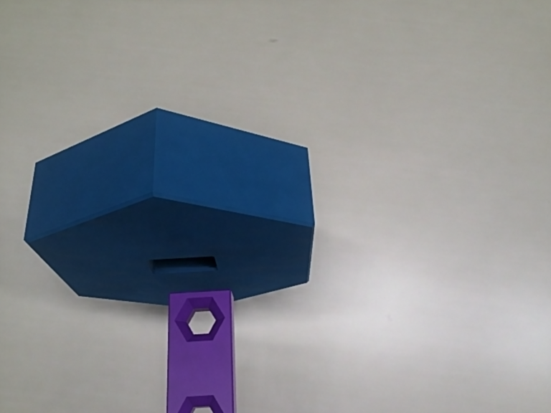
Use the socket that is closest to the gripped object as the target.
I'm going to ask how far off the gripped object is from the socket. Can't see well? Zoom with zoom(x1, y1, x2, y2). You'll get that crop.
zoom(100, 93, 420, 413)
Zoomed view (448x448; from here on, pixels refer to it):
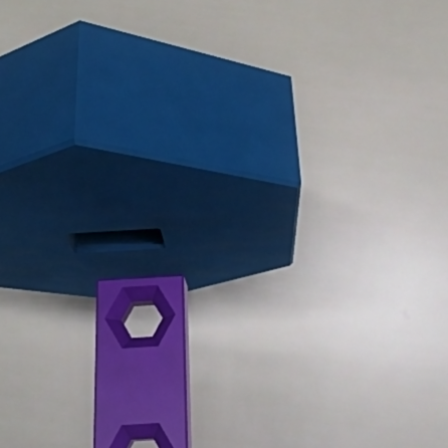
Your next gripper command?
Tilt the gripped object's rear end 3° closer to the camera, pivoting on its leading end. Move the gripped object 4 mm left and 7 mm farther from the camera. Then push it straight in.
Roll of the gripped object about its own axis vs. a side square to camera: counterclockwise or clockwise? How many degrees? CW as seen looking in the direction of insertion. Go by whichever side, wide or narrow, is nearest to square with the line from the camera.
Counterclockwise, 8°
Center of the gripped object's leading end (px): [142, 282]
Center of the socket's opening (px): [116, 241]
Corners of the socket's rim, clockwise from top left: [63, 233], [160, 228], [165, 248], [74, 253]
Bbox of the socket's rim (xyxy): [63, 228, 165, 253]
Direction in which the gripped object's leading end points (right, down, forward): [-0.05, -0.91, 0.40]
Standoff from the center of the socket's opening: 9 mm
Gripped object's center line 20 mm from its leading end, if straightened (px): [142, 430]
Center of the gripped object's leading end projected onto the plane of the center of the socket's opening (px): [143, 224]
